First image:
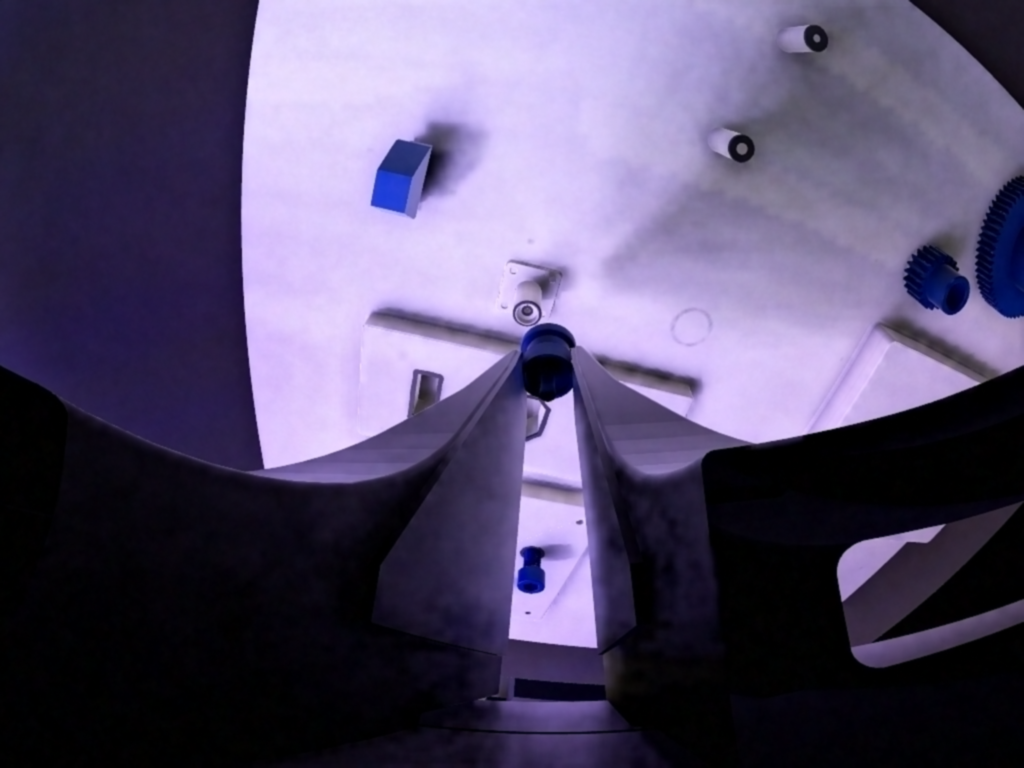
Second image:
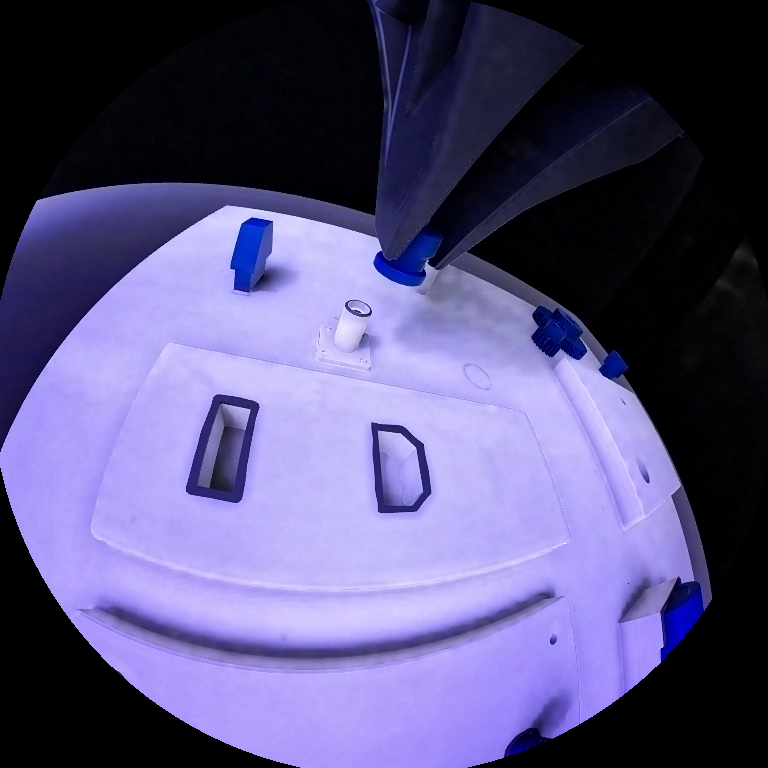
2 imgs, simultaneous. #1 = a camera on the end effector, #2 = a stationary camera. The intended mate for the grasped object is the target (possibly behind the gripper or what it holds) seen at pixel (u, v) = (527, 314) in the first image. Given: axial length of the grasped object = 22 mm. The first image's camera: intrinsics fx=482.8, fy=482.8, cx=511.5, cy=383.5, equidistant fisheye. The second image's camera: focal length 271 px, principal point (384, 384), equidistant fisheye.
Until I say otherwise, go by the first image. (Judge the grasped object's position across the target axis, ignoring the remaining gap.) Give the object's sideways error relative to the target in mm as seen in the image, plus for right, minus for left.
+6.1 mm
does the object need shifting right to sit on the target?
no
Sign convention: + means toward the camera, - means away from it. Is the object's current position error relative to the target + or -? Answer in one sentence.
The error is -.
